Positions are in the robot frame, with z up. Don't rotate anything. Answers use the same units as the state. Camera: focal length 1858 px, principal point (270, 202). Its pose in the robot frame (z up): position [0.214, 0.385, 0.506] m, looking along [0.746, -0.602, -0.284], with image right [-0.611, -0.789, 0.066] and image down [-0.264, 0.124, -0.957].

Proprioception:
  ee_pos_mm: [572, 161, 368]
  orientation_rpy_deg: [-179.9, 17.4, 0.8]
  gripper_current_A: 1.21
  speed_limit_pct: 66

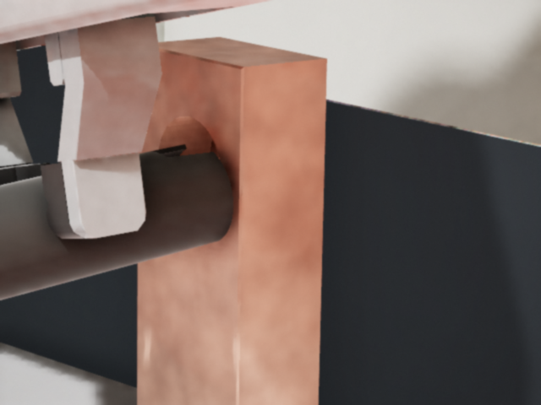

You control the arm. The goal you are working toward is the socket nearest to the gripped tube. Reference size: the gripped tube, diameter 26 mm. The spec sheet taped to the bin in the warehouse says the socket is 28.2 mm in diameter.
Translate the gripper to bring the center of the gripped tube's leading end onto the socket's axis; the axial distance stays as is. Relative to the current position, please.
[7, 0, 4]
